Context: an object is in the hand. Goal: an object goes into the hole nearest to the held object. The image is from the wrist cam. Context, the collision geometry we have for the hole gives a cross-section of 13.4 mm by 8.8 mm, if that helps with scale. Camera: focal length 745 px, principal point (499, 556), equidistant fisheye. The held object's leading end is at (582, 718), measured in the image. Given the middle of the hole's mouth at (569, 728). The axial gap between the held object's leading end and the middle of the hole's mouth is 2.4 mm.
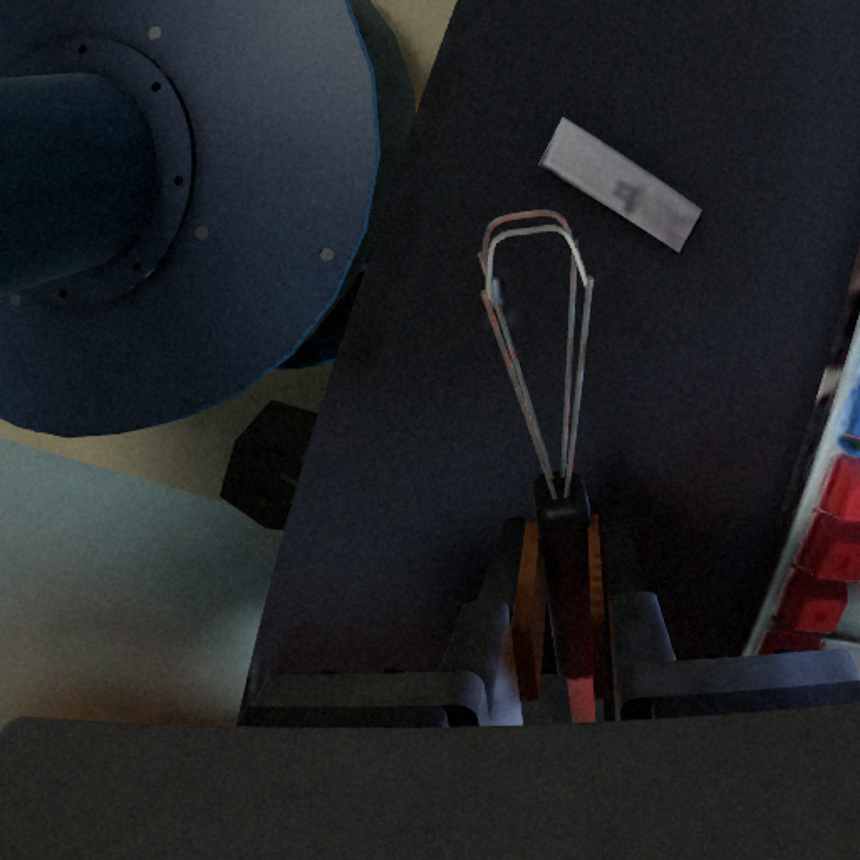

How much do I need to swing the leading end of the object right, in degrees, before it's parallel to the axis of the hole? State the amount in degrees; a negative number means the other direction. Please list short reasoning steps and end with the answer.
Leading end at (582, 718)
50 mm back along its center line: (570, 598)
If it were straight, that would be at (619, 595)
The difference has a component of 46.6 px left
At about 4.66 px/mm, that's 46.6 / 4.66 = 10.0 mm
Its rear end leans asin(10.0 / 50) = 12° that way, so its leading end points right
Answer: -12

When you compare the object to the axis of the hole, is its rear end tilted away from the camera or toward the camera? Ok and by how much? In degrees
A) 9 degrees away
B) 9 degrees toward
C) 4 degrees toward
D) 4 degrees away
C

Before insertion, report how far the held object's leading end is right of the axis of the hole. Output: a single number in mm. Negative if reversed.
2.6

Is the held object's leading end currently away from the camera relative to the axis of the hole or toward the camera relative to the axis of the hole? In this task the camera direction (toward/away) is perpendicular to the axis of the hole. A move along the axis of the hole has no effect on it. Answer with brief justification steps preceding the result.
Leading end at (582, 718), hole at (569, 728)
Gap along the axis ≈ 2.4 mm
Pushed straight in, it lands at (581, 723)
Its miss has a component of 8.2 px away from the camera
Scale that way ≈ 3.13 px/mm
Offset = 8.2 / 3.13 = 2.6 mm
Answer: Away
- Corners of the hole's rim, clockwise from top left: (553, 706), (585, 708), (586, 750), (553, 749)
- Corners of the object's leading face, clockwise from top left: (569, 703), (591, 700), (596, 733), (573, 736)
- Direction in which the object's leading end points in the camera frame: [0.14, 0.68, 0.72]
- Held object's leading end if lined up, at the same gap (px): (570, 723)
